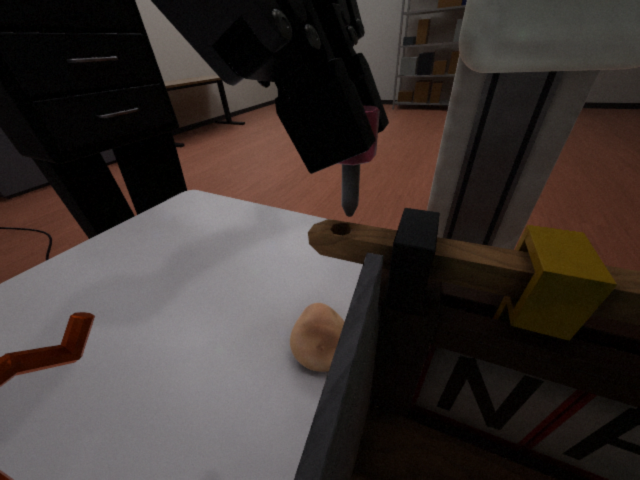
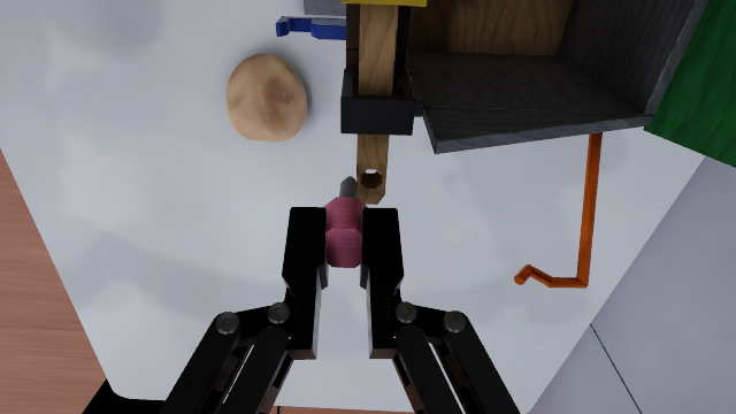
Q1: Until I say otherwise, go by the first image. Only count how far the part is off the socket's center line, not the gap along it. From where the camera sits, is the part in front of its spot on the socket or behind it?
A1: behind
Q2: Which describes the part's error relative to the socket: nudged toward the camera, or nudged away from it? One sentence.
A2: It's nudged away from the camera.
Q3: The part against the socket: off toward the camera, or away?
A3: away
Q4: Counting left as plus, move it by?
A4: 2.5 mm
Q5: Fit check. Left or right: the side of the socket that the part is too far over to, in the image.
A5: Right
